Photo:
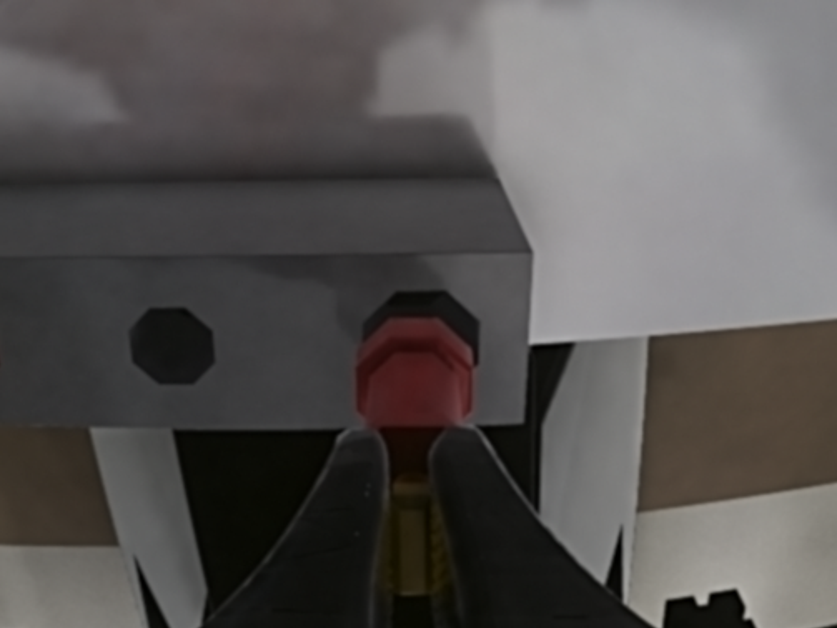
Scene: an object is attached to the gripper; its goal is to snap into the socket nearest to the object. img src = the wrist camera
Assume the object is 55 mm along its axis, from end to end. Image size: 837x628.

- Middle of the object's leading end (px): (414, 368)
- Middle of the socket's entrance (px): (421, 344)
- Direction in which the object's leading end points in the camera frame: [-0.02, -0.25, 0.97]
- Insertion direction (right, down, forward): [-0.08, -0.33, 0.94]
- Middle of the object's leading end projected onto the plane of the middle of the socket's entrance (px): (410, 334)

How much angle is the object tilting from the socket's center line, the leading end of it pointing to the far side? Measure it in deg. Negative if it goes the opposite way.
5

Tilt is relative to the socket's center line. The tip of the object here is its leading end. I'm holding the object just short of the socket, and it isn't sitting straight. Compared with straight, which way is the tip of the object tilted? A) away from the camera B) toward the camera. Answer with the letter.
A

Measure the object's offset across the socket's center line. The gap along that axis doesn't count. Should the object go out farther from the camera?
Yes

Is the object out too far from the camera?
No

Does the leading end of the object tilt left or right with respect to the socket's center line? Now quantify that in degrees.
Right, 3 degrees
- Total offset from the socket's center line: 3 mm
